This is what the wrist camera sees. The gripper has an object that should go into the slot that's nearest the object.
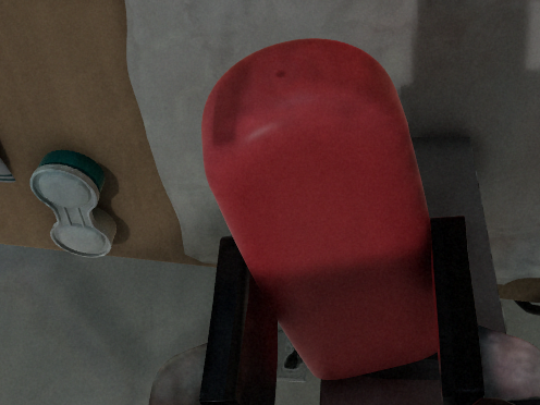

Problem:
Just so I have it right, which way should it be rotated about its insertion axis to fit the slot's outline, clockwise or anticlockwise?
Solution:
Clockwise
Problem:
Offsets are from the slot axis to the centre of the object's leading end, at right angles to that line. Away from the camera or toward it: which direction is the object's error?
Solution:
Toward the camera.
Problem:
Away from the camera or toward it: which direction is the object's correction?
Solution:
Away from the camera.
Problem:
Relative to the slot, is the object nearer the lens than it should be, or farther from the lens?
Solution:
Nearer
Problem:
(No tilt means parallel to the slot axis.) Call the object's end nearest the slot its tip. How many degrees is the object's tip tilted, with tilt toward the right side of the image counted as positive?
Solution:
8°
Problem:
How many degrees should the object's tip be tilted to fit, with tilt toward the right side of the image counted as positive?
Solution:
-8°
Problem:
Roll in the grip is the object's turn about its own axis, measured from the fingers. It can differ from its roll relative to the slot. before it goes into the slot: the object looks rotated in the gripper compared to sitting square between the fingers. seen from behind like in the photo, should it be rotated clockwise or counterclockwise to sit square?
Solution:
clockwise
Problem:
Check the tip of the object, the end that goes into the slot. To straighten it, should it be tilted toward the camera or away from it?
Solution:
Toward the camera
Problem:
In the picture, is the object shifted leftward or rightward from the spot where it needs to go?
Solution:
It's shifted leftward.
